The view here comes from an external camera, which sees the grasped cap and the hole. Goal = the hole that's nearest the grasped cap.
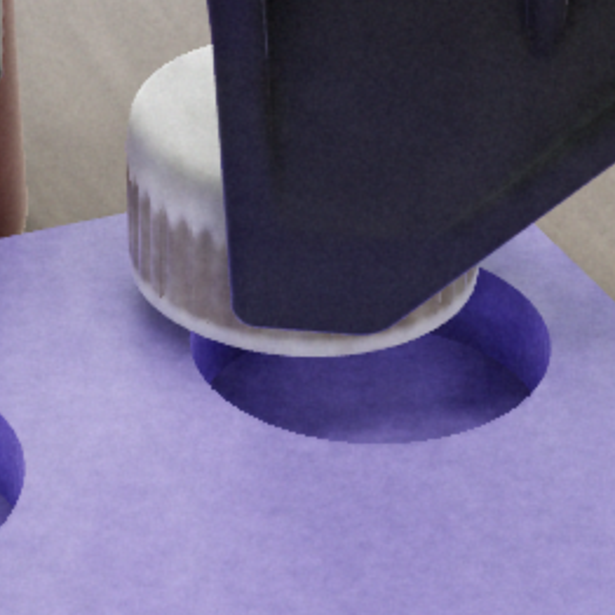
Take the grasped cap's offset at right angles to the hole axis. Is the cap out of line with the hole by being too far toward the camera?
No
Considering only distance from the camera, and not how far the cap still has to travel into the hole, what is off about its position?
It is too far from the camera
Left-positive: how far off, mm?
5.8 mm
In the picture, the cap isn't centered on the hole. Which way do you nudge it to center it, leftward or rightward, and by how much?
Rightward, 5.8 mm
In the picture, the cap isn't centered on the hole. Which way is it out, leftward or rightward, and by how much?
Leftward, 5.8 mm
